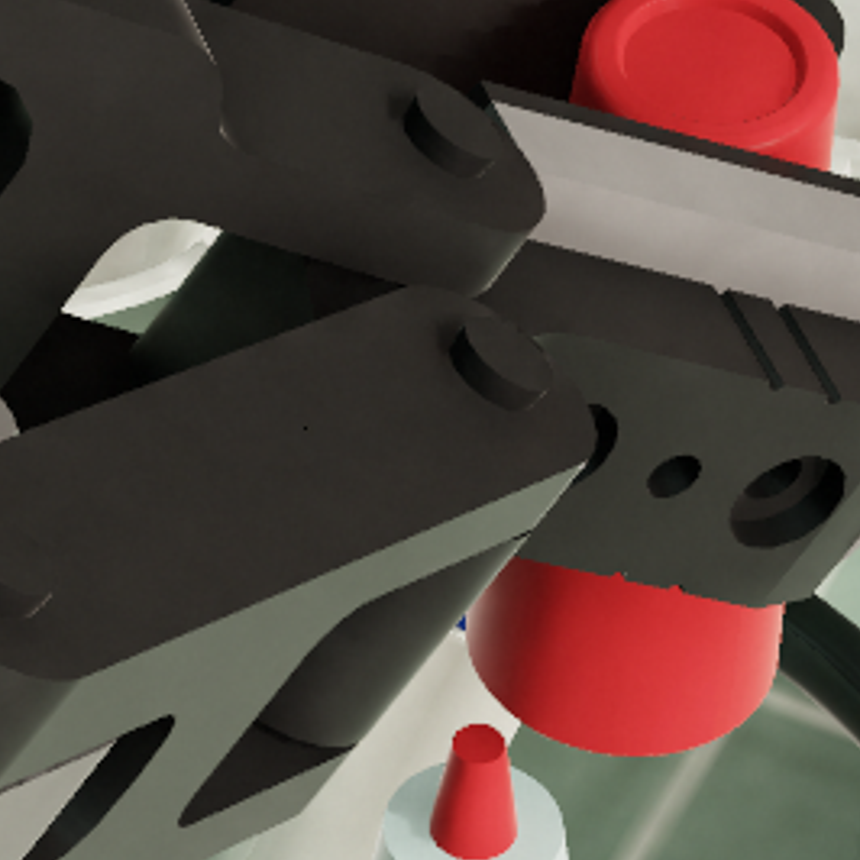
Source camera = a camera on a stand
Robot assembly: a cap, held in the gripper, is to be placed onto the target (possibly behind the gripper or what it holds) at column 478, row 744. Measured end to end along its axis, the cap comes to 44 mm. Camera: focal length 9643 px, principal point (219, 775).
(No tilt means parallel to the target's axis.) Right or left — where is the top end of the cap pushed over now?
It is pushed over to the right.
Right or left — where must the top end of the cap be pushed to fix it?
It must be pushed to the left.
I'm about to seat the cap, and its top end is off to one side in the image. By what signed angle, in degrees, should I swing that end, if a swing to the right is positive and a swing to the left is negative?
-3°
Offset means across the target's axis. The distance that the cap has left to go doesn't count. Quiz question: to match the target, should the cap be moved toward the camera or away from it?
Toward it
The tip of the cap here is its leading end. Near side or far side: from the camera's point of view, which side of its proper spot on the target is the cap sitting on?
Far side
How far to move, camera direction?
4 mm toward the camera.
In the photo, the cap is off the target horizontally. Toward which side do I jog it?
The left side
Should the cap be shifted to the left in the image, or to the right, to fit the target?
It should be shifted to the left.
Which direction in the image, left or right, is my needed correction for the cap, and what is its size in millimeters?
Left, 7 mm
